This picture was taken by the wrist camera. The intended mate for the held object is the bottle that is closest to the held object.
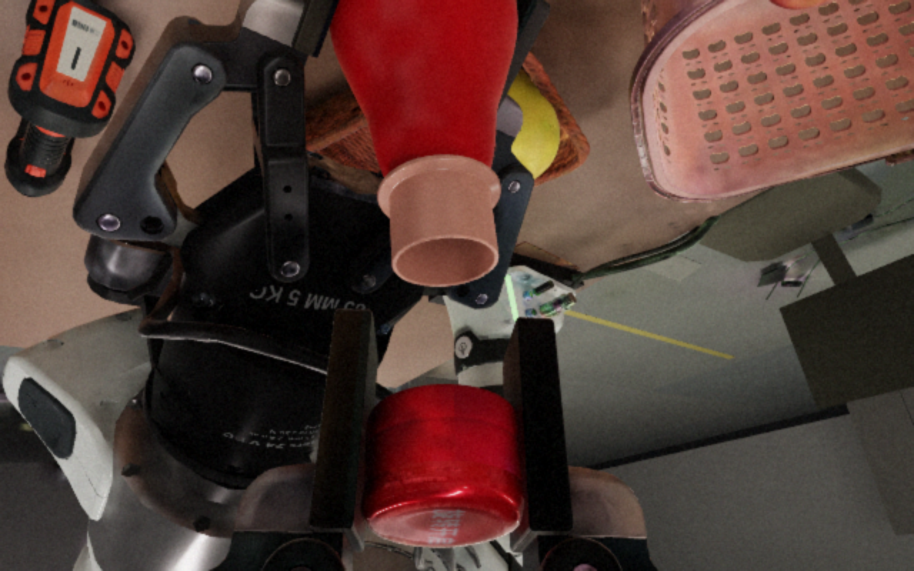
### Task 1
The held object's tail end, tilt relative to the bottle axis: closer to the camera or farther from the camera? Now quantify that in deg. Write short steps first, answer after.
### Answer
If it were straight, the held object would be seen about 77° from end-on
It's seen about 63° from end-on
Its tail end leans 77 - 63 = 14° closer to the camera, so its leading end points farther from the camera
So: closer, 14°
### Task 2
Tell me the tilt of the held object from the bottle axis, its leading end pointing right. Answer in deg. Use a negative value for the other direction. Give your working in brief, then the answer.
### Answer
Leading end at (443, 421)
10 mm back along its center line: (443, 473)
If it were straight, that would be at (446, 476)
The difference has a component of 2.5 px left
At about 5.63 px/mm, that's 2.5 / 5.63 = 0.4 mm
Its tail end leans asin(0.4 / 10) = 2° that way, so its leading end points right
So: 2
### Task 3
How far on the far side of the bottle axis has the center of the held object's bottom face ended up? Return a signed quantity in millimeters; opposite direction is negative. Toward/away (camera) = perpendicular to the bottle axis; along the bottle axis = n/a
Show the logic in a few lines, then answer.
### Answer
Leading end at (443, 421), bottle at (445, 264)
Gap along the axis ≈ 35.4 mm
Pushed straight on, it lands at (432, 255)
Its miss has a component of 9.2 px closer to the camera
Scale that way ≈ 2.19 px/mm
Offset = 9.2 / 2.19 = 4.2 mm
So: -4.2
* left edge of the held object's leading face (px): (367, 424)
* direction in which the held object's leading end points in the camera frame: [-0.03, -0.77, 0.64]
